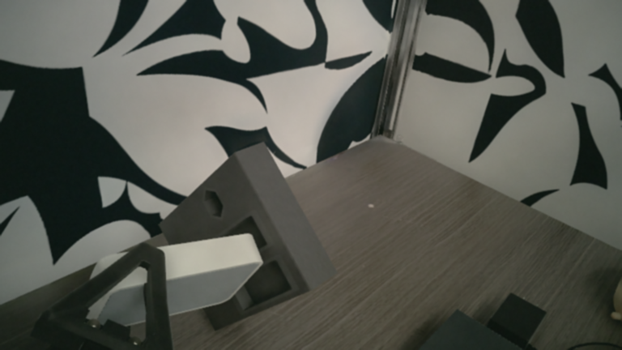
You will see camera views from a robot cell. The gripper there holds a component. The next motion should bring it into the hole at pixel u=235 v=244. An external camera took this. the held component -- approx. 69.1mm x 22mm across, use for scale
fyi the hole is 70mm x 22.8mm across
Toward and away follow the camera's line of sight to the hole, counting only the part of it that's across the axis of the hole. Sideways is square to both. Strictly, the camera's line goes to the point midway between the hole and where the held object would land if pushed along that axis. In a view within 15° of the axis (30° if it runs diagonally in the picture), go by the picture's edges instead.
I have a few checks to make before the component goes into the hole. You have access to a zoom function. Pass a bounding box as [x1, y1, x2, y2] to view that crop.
[70, 50, 370, 350]
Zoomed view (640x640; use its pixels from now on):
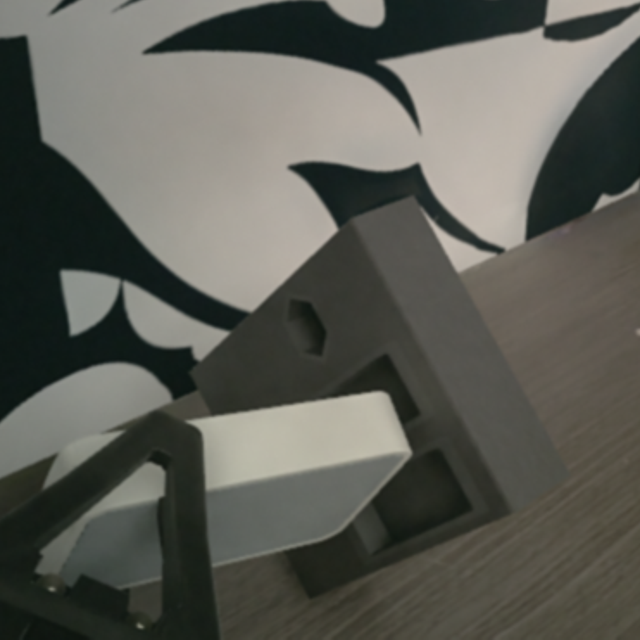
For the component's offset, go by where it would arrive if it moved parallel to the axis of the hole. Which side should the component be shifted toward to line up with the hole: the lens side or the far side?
the far side
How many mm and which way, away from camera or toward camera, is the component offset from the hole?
1.8 mm toward the camera.
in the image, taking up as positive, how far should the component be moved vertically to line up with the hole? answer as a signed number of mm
+16.7 mm
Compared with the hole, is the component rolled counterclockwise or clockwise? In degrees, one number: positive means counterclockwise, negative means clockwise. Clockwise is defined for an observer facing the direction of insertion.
11
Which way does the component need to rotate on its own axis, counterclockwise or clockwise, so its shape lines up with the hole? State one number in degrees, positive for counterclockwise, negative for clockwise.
-11
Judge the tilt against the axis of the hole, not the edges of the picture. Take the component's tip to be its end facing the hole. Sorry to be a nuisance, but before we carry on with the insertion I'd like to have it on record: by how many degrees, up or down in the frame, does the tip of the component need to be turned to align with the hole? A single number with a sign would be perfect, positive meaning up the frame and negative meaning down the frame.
+16°
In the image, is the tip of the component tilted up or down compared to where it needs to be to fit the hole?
down
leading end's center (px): (364, 466)
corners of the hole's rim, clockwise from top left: (295, 416), (386, 350), (421, 414), (325, 472)
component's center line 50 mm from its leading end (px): (224, 494)
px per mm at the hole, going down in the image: 3.0
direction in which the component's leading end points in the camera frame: [0.78, -0.06, 0.62]
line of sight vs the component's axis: 60°
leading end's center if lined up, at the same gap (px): (339, 423)
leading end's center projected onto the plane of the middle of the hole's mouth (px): (379, 458)
